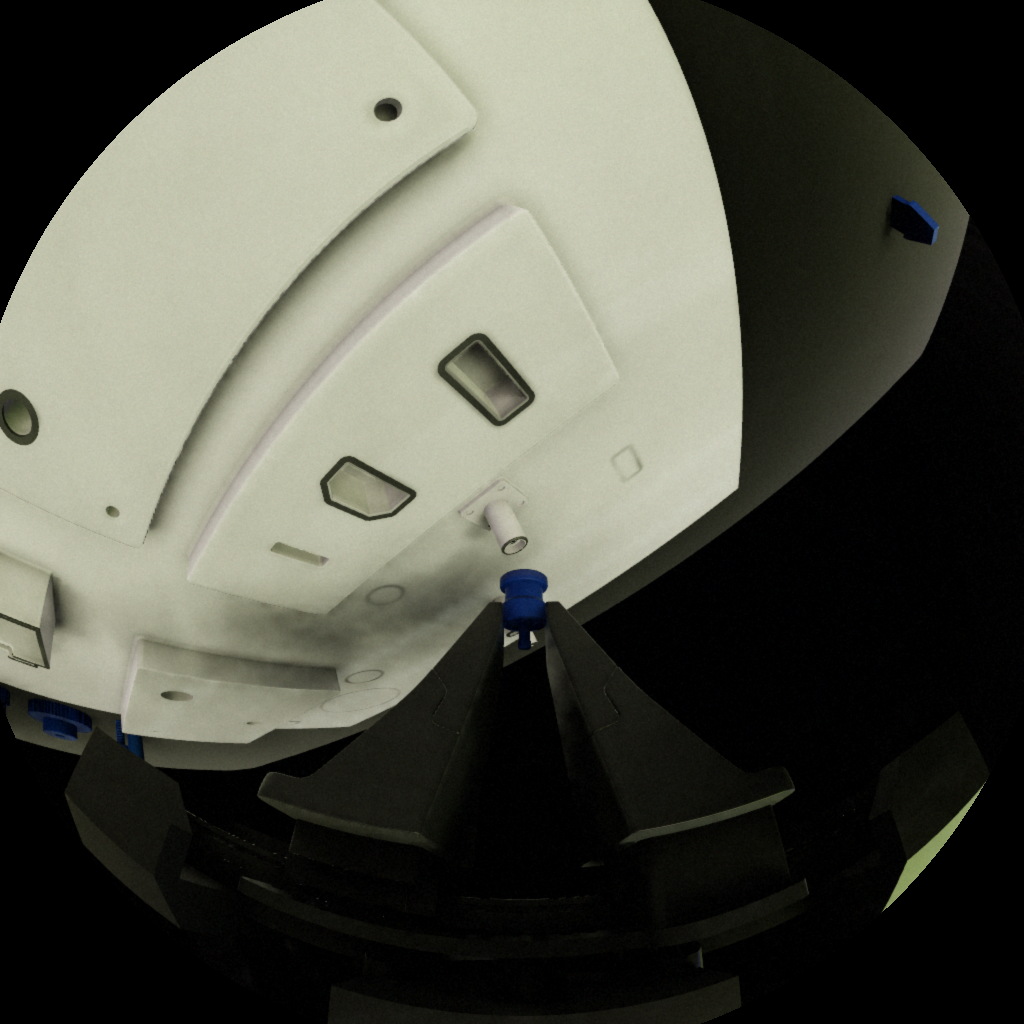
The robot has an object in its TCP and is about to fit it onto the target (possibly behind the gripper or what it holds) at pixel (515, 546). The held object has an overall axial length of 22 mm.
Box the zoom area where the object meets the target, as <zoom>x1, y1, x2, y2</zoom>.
<zoom>460, 530, 620, 690</zoom>
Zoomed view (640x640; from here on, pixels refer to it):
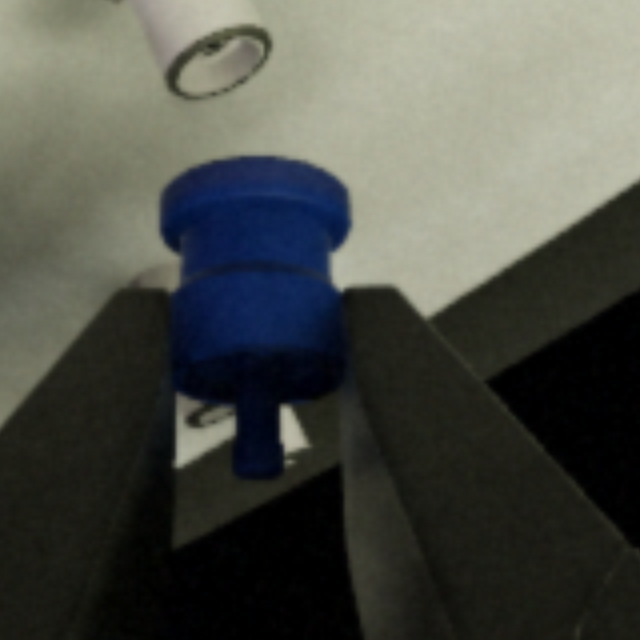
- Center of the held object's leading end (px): (254, 196)
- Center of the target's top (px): (221, 67)
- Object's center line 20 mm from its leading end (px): (258, 451)
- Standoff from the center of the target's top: 7 mm
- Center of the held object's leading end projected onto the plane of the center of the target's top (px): (219, 123)
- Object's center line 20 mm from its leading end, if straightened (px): (368, 428)
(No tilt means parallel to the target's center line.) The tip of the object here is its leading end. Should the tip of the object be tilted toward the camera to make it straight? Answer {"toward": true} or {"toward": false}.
{"toward": true}
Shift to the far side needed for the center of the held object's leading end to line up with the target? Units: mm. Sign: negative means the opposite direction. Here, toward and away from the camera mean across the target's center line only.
-8
